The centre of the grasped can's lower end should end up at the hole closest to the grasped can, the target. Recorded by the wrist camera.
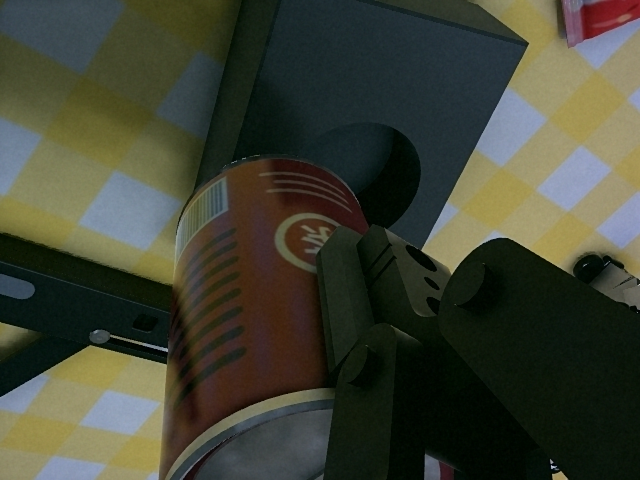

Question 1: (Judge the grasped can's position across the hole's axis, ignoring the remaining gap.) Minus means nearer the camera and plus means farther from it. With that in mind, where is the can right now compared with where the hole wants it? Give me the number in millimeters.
-27.8 mm

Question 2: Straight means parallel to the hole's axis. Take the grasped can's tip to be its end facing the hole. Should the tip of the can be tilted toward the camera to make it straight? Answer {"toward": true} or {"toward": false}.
{"toward": true}

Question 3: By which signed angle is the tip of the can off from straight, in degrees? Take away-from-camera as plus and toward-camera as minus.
+10°

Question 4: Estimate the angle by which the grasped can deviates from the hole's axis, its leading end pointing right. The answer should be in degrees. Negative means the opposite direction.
4

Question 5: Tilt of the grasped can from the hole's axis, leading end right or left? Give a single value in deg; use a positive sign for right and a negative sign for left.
4
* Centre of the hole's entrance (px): (351, 189)
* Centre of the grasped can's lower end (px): (271, 237)
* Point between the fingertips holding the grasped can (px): (290, 373)
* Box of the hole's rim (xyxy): [278, 122, 420, 247]
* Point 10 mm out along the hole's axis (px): (360, 205)
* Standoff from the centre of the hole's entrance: 37.8 mm
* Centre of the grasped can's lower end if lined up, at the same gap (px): (390, 259)
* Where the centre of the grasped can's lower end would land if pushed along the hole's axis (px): (245, 163)
